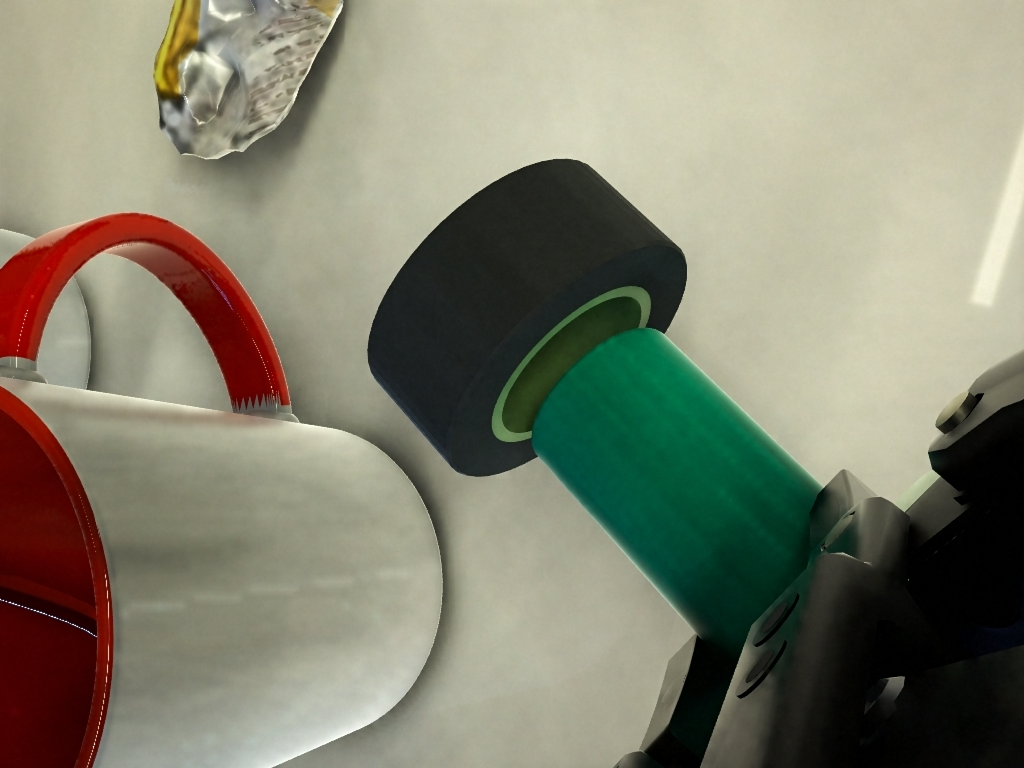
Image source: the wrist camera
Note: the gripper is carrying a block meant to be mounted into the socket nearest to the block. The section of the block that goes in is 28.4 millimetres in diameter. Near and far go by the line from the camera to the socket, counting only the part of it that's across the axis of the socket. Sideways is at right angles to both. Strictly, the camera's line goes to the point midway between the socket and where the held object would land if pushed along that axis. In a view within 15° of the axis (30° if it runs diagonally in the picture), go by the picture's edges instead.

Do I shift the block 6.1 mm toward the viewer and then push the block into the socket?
Not yet. Swing the block's rear end 6.2° away from the viewer, pivoting on its leading end. Then make that move, and push it straight in.
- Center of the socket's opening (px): (573, 366)
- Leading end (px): (598, 393)
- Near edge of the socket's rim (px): (547, 340)
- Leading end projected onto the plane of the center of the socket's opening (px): (582, 376)
